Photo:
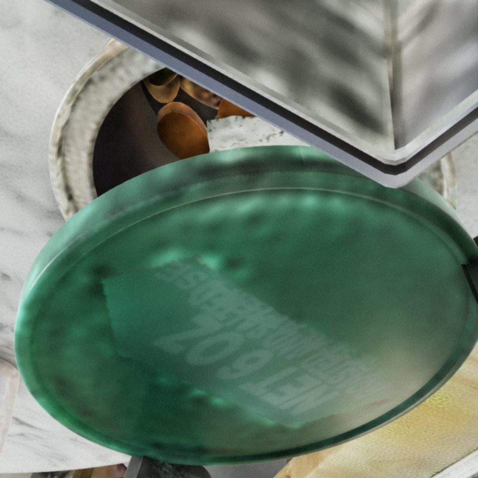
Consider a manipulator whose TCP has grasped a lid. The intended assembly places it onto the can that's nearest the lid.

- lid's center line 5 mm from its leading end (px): [255, 352]
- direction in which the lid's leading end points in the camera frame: [-0.10, -0.71, 0.70]
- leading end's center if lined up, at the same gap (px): [222, 296]
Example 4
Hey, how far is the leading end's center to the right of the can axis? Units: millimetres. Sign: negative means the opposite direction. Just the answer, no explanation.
+6.8
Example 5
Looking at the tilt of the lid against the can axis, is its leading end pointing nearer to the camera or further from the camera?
further
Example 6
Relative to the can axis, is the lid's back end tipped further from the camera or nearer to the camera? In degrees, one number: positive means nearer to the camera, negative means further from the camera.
+3
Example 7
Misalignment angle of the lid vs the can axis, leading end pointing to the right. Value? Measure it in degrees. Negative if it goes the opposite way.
-15
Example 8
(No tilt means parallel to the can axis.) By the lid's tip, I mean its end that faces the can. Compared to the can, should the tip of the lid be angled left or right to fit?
Right.
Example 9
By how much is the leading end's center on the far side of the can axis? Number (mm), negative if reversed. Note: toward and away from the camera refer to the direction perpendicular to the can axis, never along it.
+9.2
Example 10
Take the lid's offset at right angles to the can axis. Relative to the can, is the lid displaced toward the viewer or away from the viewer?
Away from the viewer
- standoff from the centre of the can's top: 23.1 mm
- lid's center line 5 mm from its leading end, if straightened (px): [248, 352]
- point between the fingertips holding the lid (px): [319, 347]
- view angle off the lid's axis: 53 degrees
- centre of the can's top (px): [241, 212]
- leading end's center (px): [252, 331]
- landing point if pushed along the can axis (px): [266, 247]
